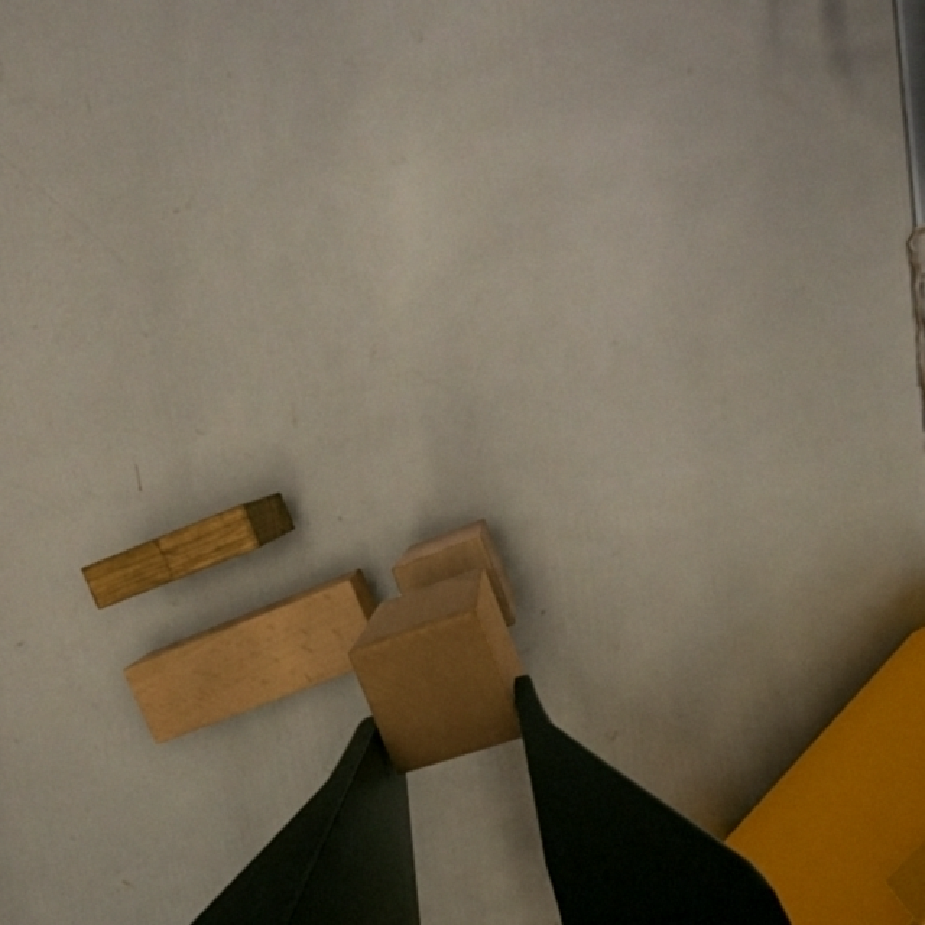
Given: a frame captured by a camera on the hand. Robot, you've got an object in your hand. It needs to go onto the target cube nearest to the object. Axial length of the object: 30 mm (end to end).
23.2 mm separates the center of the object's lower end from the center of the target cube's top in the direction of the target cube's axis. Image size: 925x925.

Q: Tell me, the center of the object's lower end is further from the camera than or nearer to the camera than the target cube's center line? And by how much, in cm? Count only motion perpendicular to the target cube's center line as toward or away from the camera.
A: Further, 0.23 cm
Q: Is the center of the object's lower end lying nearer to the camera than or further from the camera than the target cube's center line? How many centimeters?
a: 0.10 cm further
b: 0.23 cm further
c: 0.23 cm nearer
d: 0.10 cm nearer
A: b
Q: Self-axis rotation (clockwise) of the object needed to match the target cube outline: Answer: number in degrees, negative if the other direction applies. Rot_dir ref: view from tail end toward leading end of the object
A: -1
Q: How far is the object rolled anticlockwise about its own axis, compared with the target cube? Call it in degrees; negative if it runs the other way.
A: -1
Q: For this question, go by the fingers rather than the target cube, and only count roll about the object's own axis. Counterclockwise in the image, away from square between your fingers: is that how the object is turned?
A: Yes
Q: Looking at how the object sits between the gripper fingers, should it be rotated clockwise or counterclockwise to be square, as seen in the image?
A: Clockwise
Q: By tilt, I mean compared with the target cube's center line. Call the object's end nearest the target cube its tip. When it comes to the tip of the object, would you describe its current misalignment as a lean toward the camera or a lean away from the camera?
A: Toward
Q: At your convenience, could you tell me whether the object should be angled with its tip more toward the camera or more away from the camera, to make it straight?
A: Away
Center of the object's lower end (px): (451, 635)
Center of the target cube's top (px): (452, 597)
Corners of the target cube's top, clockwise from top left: (389, 569), (480, 534), (517, 625), (425, 658)
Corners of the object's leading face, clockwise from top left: (379, 602), (483, 566), (523, 669), (419, 703)
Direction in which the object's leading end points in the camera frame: [0.09, -0.11, 0.99]
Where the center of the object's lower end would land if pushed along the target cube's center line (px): (458, 606)
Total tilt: 2 deg
